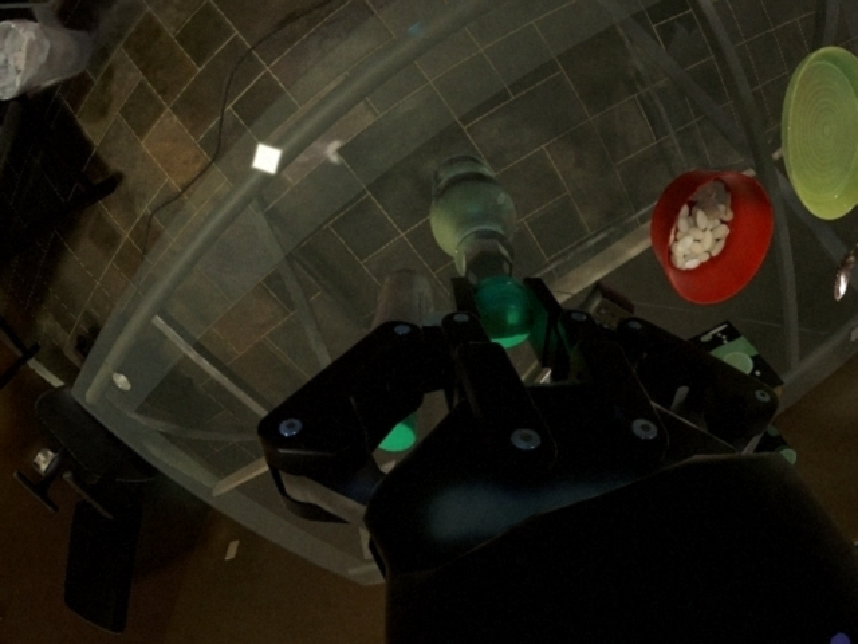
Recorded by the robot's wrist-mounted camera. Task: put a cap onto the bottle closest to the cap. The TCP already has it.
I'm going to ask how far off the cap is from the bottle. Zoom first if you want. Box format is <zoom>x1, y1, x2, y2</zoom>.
<zoom>400, 240, 550, 390</zoom>
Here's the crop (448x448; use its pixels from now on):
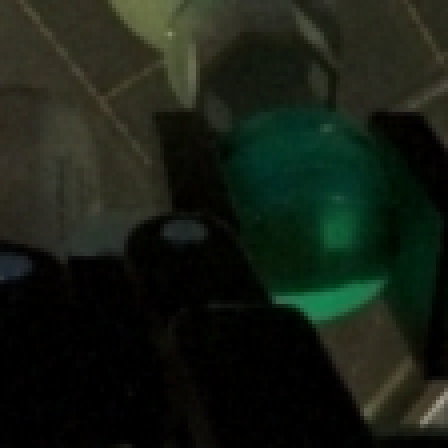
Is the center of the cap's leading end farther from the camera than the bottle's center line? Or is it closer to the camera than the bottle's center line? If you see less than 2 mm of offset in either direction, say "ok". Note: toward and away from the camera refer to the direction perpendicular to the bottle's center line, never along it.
farther
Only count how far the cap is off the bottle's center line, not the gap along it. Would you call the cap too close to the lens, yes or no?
No
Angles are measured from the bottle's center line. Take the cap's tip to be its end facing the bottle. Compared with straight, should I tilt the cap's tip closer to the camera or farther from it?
Farther from the camera.
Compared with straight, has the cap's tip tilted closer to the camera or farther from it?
Closer to the camera.
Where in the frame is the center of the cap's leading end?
(289, 175)
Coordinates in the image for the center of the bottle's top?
(266, 97)
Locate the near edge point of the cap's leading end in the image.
(269, 108)
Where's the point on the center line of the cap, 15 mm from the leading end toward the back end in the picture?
(305, 258)
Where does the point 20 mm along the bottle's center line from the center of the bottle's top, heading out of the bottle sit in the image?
(286, 169)
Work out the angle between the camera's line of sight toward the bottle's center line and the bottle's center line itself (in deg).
27°
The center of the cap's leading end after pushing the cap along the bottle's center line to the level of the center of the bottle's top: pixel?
(284, 158)
